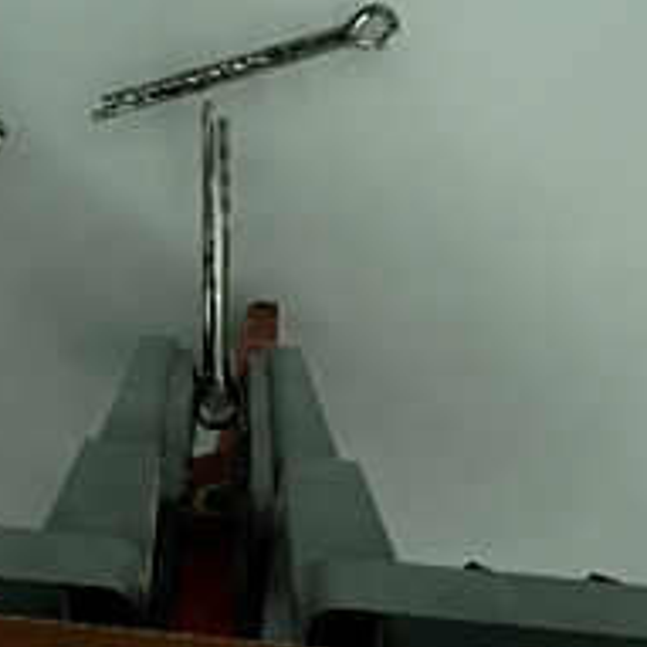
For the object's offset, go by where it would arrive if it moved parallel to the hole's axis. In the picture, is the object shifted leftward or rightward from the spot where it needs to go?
It's shifted leftward.
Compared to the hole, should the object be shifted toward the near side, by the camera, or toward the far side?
Toward the near side, 2.2 mm.
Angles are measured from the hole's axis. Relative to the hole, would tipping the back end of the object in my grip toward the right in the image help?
No
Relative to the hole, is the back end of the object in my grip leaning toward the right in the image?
Yes
